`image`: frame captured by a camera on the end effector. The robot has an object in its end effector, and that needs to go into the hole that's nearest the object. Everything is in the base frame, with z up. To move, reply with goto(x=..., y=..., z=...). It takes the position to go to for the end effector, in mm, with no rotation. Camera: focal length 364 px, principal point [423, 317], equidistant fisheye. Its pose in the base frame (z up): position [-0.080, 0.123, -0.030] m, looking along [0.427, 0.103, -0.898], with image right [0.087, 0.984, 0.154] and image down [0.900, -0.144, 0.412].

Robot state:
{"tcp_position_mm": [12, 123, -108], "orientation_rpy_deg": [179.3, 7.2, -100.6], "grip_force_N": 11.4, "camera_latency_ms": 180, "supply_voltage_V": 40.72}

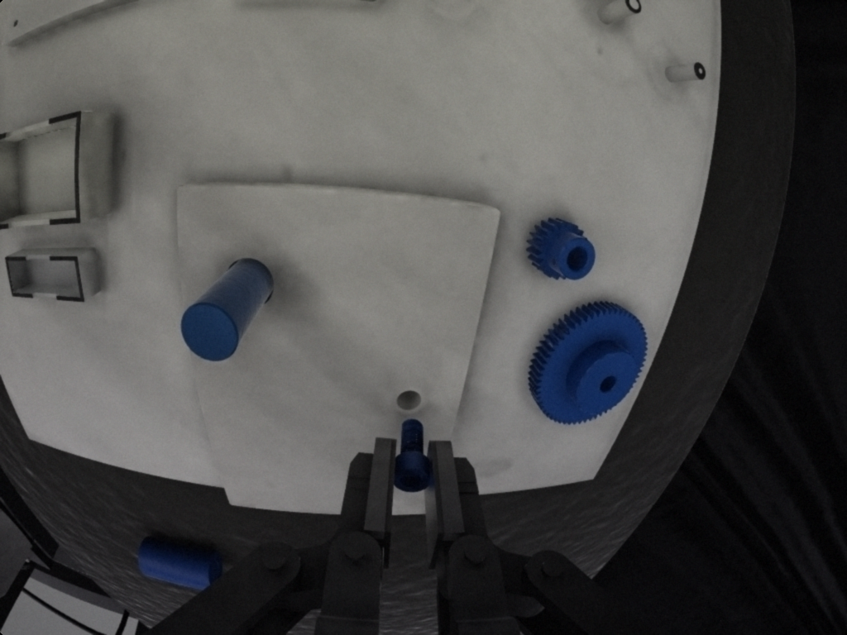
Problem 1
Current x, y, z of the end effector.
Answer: [12, 123, -108]
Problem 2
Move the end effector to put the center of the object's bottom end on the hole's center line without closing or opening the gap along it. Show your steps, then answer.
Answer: Now at [12, 123, -108]
Move by [-5, 0, 0]
x: 12 - 5 = 7
y: 123 + 0 = 123
z: -108 + 0 = -108
Answer: goto(x=7, y=123, z=-108)
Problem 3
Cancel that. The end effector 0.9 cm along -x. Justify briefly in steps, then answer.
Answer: Now at [12, 123, -108]
Move by [-9, 0, 0]
x: 12 - 9 = 3
y: 123 + 0 = 123
z: -108 + 0 = -108
Answer: goto(x=3, y=123, z=-108)
